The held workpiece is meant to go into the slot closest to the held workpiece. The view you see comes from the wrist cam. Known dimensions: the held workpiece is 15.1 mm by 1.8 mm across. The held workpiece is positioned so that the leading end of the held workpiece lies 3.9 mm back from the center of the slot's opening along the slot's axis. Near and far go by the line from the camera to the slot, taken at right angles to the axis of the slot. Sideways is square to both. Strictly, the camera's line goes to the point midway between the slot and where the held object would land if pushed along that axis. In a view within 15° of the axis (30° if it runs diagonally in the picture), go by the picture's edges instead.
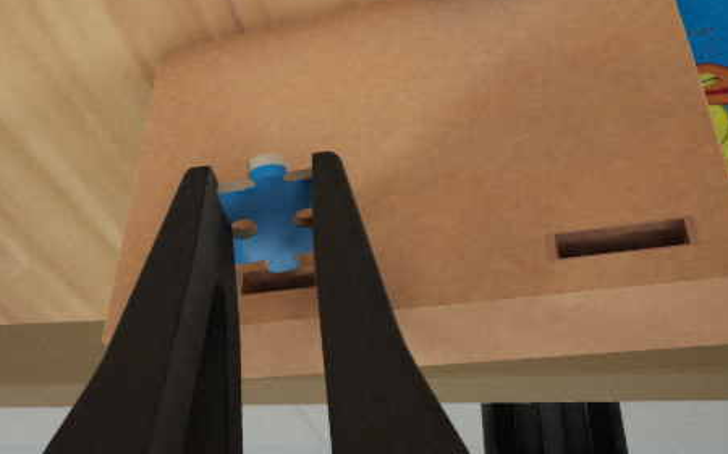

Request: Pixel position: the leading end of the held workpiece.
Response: (282, 267)
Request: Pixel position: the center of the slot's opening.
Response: (289, 278)
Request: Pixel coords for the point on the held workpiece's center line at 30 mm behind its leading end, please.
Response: (264, 159)
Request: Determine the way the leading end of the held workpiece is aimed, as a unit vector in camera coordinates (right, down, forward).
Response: [0.10, 0.61, 0.79]
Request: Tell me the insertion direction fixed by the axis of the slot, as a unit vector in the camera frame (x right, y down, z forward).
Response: [0.40, 0.57, 0.72]
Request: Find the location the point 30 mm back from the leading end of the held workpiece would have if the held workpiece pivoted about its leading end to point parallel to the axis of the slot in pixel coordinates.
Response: (199, 167)
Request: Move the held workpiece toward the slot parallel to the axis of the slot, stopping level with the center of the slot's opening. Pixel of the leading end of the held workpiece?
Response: (291, 277)
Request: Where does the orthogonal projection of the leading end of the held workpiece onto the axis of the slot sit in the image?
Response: (280, 267)
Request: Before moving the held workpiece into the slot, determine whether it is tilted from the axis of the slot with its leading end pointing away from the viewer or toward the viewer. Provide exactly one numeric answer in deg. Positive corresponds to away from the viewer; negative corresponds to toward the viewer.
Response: +10.6
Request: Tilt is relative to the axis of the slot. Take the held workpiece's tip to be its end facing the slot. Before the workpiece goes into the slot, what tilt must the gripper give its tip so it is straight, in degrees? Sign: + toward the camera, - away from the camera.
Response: +10.6°
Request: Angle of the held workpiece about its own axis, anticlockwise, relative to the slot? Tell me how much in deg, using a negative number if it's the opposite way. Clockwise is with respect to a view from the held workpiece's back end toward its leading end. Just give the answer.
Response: +12.7
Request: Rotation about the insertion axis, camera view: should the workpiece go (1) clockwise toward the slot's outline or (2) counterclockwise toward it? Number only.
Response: 1
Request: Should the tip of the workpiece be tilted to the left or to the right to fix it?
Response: The tip should be tilted to the right.
